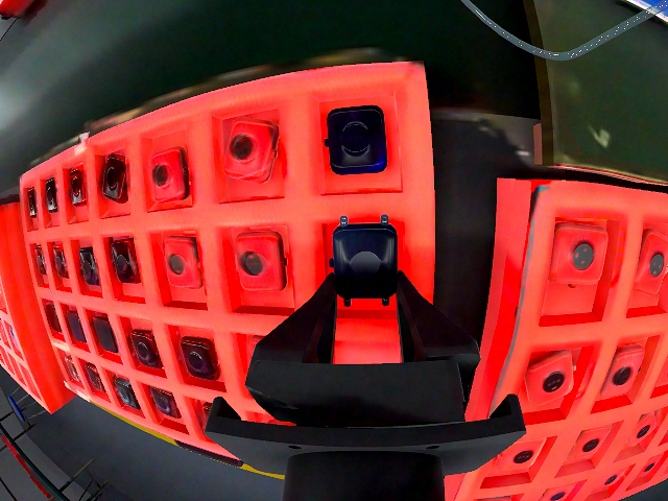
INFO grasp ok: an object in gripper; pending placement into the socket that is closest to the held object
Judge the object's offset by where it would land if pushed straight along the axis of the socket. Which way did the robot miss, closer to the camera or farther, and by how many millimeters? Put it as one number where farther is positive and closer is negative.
-11.1 mm
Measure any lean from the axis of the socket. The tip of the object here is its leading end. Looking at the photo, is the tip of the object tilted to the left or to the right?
To the left.
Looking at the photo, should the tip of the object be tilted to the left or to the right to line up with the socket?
To the right.
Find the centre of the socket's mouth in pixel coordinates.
[364, 272]
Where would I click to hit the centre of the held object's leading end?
[365, 259]
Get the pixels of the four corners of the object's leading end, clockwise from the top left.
[332, 223], [396, 221], [396, 294], [336, 295]
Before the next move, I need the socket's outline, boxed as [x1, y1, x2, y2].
[321, 221, 404, 319]
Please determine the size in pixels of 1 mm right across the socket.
1.7
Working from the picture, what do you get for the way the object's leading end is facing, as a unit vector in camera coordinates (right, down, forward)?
[0.10, -0.22, 0.97]
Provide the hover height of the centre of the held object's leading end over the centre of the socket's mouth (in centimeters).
1.17 cm
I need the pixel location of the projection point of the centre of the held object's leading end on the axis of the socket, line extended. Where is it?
[362, 279]
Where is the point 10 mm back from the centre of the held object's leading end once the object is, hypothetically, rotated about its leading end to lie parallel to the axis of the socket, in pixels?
[363, 264]
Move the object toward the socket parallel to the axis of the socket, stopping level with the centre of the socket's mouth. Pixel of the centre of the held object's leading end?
[367, 254]
